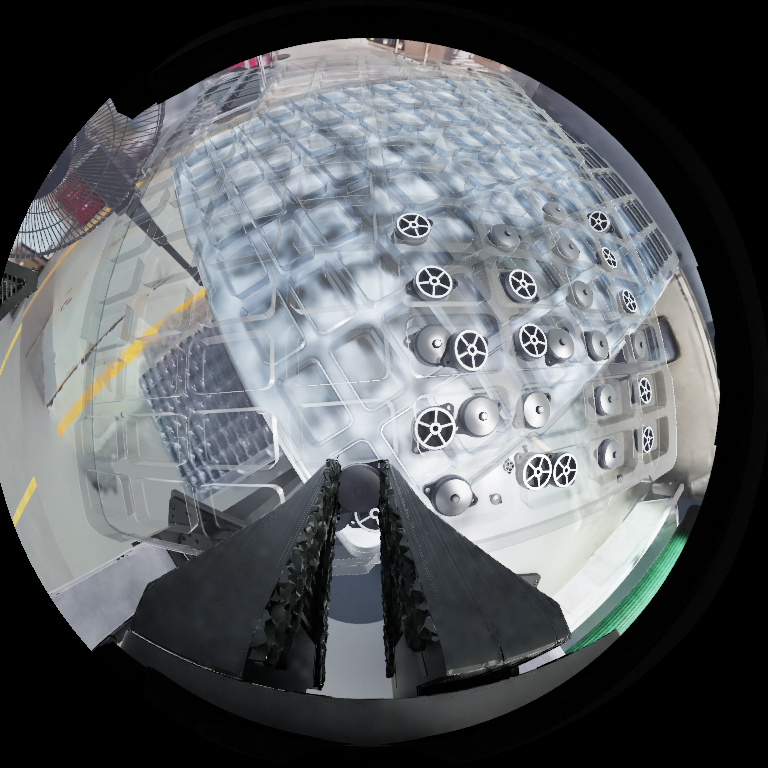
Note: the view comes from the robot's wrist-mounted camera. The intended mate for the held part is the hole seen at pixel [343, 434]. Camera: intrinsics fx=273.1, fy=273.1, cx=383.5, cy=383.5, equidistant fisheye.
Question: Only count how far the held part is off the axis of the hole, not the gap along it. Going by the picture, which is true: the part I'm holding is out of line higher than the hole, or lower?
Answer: lower

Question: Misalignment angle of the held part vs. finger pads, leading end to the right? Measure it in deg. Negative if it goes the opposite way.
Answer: -1.1
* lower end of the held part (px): [359, 486]
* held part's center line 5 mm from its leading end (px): [359, 489]
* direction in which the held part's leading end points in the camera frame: [-0.08, 0.16, 0.98]
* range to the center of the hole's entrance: 10.7 cm

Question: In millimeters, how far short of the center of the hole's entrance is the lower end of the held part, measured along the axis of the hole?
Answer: Unclear when looking along the axis: probably 0 to 10 mm. A look from the side would help.
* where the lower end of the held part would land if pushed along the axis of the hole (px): [359, 484]
